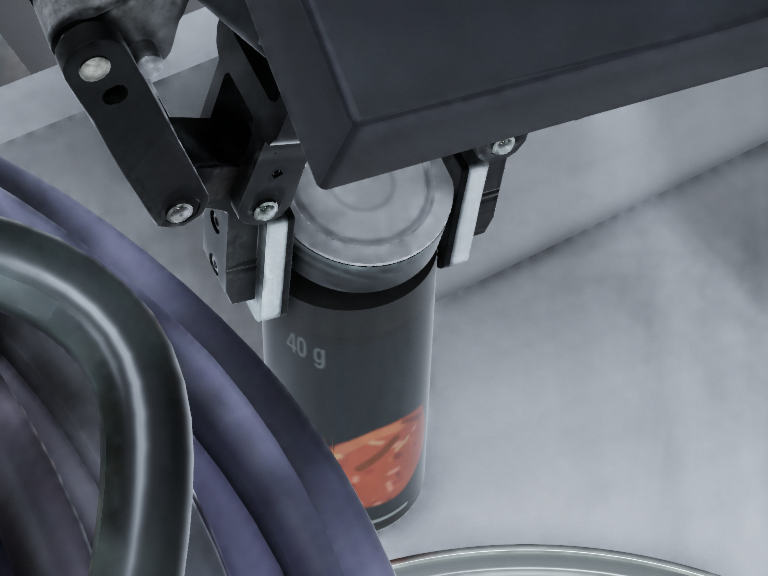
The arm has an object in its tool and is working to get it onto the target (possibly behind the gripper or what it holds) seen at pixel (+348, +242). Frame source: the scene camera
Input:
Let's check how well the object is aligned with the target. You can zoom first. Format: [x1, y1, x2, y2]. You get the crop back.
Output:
[190, 10, 560, 380]
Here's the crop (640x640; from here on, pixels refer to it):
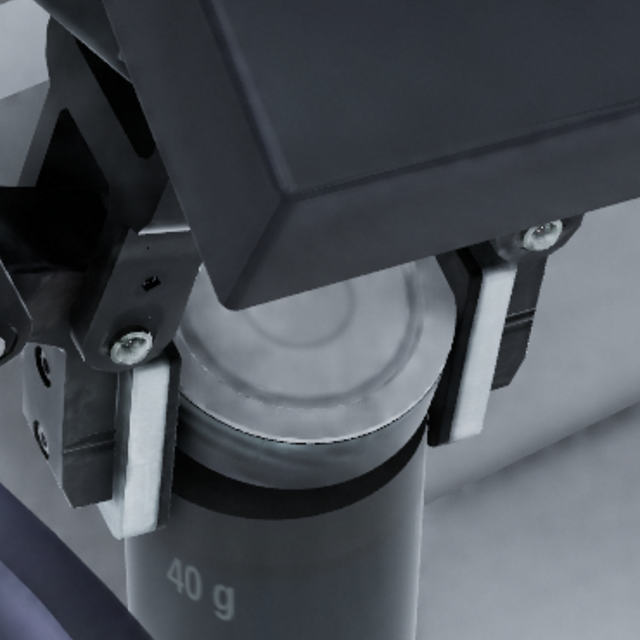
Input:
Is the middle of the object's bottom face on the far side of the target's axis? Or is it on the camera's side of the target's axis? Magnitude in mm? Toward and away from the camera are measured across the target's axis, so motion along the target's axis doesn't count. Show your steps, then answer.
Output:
Lower end at [281, 348], target at [273, 402]
Gap along the axis ≈ 8.6 mm
Pushed straight on, it lands at [281, 394]
Its miss has a component of 7.3 px away from the camera
Scale that way ≈ 5.69 px/mm
Offset = 7.3 / 5.69 = 1.3 mm
Answer: far side, 1.3 mm
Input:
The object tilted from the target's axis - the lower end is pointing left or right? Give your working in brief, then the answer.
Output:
Lower end at [281, 348]
10 mm back along its center line: [293, 308]
If it were straight, that would be at [282, 292]
The difference has a component of 11.5 px right
At about 8.05 px/mm, that's 11.5 / 8.05 = 1.4 mm
Its rear end leans asin(1.4 / 10) = 8° that way, so its lower end points left
Answer: left
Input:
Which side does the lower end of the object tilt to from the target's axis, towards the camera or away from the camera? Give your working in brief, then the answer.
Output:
Lower end at [281, 348]
10 mm back along its center line: [293, 308]
If it were straight, that would be at [282, 292]
The difference has a component of 13.5 px towards the camera
At about 5.73 px/mm, that's 13.5 / 5.73 = 2.4 mm
Its rear end leans asin(2.4 / 10) = 14° that way, so its lower end points away from the camera
Answer: away
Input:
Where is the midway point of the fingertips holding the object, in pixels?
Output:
[268, 444]
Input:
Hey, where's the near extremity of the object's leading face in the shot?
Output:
[275, 488]
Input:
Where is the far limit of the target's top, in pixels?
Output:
[273, 290]
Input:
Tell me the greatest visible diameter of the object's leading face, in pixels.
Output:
316 px
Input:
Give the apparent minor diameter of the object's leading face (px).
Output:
270 px
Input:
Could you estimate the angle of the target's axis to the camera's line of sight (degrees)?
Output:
43°
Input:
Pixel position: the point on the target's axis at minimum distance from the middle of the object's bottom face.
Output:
[273, 355]
